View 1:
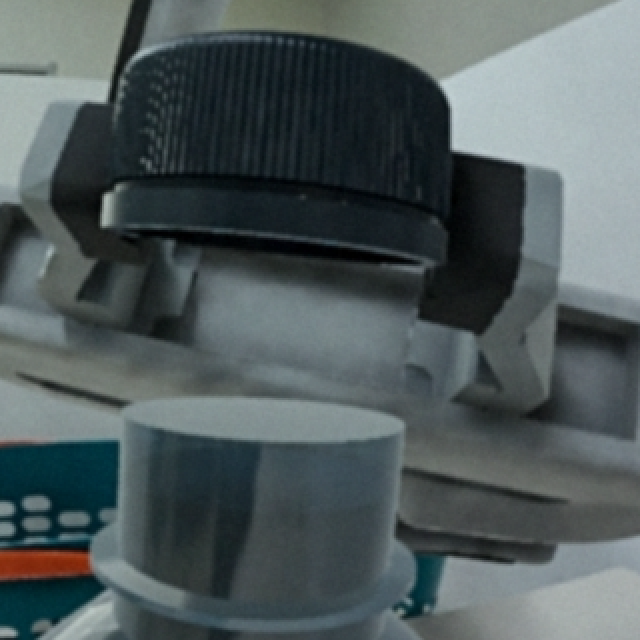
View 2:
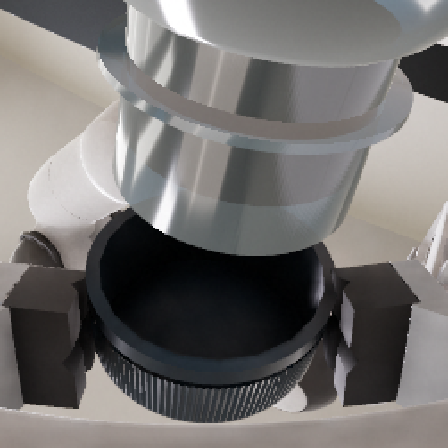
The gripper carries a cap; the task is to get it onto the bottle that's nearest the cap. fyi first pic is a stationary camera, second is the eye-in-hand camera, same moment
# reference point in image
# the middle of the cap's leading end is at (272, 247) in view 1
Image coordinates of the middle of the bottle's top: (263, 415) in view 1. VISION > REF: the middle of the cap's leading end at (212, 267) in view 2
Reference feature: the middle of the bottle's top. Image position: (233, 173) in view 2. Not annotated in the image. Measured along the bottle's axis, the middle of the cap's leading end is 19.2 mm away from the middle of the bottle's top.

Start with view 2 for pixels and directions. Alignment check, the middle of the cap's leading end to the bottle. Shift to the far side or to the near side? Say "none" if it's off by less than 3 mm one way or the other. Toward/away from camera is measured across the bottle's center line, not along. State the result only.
none
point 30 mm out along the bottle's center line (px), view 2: (199, 312)
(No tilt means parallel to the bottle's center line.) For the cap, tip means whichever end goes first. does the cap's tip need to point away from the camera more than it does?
yes
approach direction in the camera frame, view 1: [-0.04, 1.00, 0.03]
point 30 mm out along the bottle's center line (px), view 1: (272, 156)
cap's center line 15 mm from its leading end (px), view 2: (205, 322)
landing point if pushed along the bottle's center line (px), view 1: (265, 415)
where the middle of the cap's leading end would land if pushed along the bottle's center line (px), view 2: (235, 171)
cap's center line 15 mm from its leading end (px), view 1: (284, 119)
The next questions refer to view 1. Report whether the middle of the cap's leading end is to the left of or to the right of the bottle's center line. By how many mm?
right, 0.3 mm
